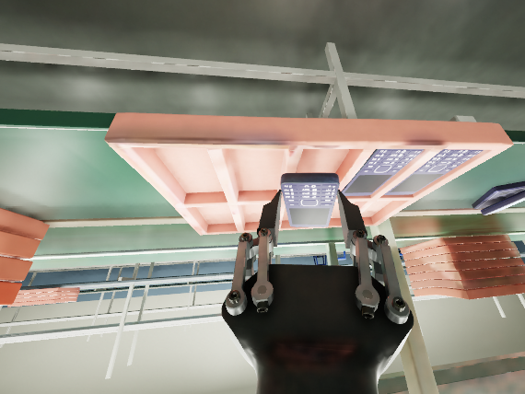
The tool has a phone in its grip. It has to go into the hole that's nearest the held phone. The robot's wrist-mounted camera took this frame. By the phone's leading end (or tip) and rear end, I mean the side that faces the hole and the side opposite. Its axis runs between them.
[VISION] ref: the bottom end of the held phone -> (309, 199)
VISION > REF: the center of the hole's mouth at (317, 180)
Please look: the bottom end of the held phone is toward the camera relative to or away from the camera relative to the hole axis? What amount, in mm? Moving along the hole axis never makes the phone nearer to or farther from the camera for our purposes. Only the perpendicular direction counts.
Hard to tell from this view: somewhere between 10.0 mm toward and 3.0 mm away. A closer look or another angle would help.
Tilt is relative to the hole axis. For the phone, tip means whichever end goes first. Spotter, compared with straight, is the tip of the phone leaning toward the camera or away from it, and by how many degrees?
Away from the camera, 4°
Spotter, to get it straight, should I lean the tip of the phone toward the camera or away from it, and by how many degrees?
Toward the camera, 4°
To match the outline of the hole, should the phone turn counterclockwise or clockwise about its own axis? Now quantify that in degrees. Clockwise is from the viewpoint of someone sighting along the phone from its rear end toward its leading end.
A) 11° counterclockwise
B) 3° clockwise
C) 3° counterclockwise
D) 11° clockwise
D
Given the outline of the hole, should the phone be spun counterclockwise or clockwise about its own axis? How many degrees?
Clockwise, 11°
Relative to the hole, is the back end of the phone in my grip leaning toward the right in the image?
No
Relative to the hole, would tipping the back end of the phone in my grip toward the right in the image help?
Yes
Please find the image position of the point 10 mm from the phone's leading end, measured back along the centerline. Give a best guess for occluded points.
(309, 207)
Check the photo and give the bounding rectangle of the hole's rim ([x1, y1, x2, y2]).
[286, 148, 365, 200]
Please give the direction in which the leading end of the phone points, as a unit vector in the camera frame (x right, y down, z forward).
[0.03, -0.85, 0.53]
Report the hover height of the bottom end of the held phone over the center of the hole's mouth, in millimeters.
25.0 mm
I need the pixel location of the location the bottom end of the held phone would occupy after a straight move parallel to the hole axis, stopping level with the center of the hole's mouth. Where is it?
(306, 181)
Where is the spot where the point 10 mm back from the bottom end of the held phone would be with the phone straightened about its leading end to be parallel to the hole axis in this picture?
(310, 207)
